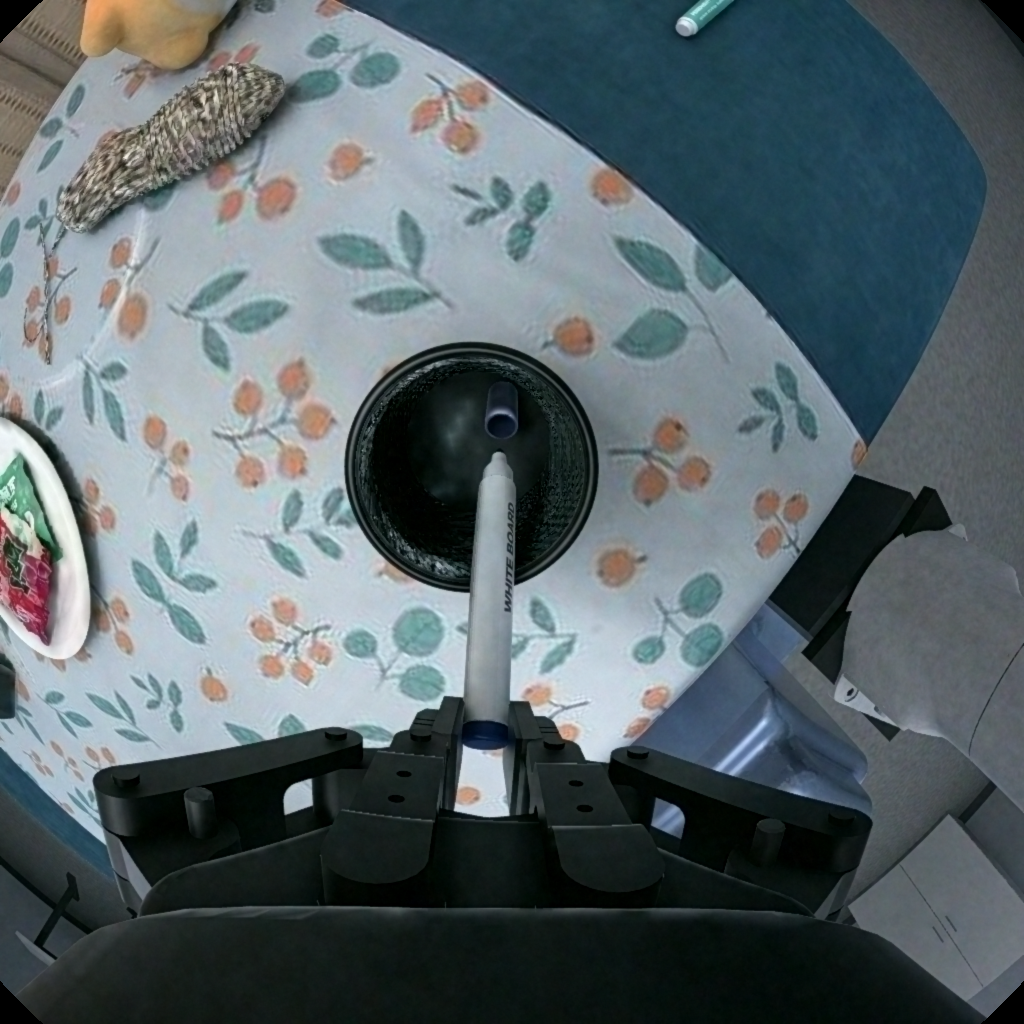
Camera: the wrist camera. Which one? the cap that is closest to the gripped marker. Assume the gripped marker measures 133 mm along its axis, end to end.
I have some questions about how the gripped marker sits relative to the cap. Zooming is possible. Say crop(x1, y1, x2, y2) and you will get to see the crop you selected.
crop(470, 410, 570, 510)
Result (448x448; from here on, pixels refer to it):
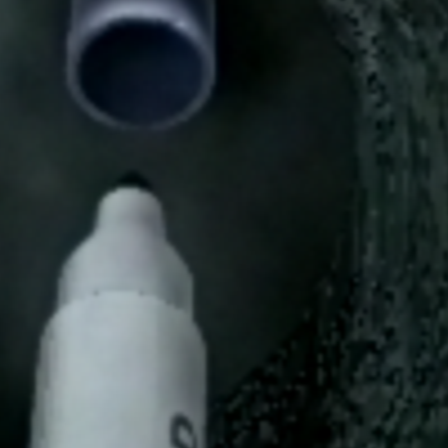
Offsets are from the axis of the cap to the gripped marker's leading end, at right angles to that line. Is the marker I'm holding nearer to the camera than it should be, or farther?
It's farther than it should be.
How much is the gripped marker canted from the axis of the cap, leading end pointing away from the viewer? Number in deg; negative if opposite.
+0.4
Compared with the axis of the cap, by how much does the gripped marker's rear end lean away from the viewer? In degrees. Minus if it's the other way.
-0.4
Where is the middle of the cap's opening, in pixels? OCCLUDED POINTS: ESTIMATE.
(140, 74)
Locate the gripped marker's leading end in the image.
(132, 176)
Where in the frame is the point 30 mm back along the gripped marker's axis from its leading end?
(120, 380)
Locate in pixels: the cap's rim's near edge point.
(143, 22)
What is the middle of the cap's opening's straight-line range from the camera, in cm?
23.1 cm
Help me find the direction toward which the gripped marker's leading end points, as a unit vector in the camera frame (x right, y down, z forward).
[0.02, -0.72, 0.69]
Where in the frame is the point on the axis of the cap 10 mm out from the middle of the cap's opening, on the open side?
(137, 131)
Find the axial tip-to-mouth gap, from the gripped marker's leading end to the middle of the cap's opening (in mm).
15.2 mm
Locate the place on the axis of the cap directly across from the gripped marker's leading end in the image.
(135, 162)
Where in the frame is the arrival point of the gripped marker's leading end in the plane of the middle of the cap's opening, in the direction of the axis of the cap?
(137, 87)
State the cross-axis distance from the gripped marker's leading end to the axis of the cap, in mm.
1.8 mm
